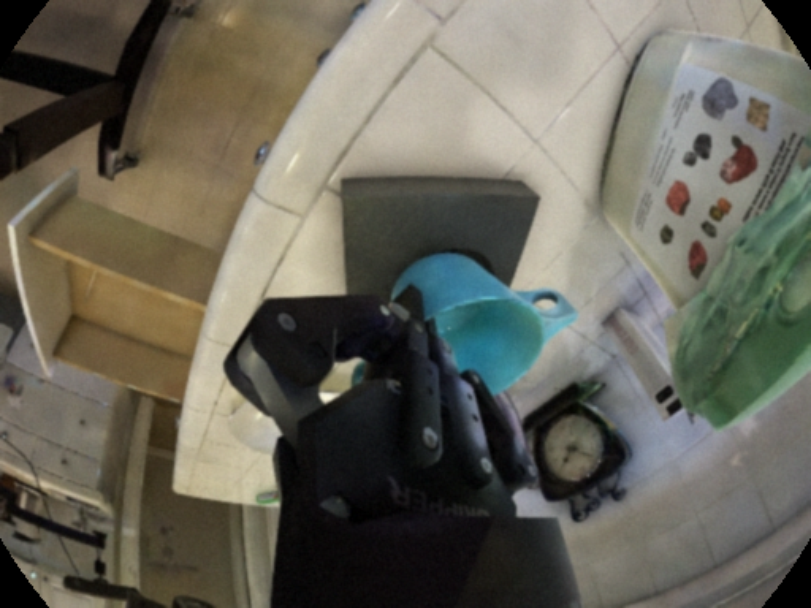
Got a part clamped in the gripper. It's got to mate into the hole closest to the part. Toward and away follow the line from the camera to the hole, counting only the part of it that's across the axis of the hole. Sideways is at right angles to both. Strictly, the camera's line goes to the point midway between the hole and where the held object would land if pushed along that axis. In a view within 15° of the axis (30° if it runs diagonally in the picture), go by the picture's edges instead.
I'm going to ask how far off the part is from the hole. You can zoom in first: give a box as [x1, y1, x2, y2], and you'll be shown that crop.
[250, 150, 540, 440]
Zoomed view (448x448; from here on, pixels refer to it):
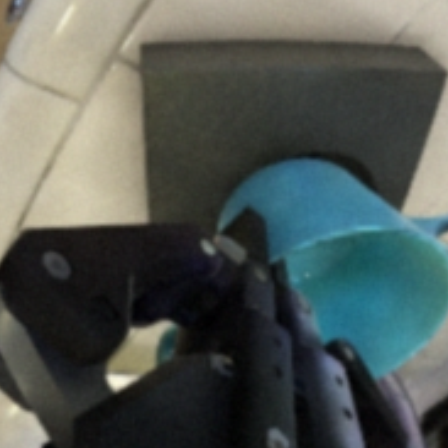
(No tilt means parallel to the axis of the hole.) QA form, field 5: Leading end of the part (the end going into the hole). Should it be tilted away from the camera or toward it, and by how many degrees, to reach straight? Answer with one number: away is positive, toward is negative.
-3°
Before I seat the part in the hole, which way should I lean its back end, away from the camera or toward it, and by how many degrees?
Away from the camera, by 3 degrees.
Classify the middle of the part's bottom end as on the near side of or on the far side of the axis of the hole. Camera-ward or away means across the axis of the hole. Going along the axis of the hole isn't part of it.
Near side
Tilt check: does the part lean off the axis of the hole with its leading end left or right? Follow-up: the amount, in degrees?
0 degrees
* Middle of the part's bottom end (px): (291, 219)
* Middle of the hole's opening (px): (306, 215)
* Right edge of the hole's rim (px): (376, 184)
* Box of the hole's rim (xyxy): [230, 151, 377, 268]
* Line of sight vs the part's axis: 43 degrees
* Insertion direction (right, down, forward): [-0.21, -0.69, 0.69]
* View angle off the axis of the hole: 47 degrees
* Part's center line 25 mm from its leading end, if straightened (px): (308, 258)
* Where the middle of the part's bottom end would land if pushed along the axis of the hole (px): (282, 199)
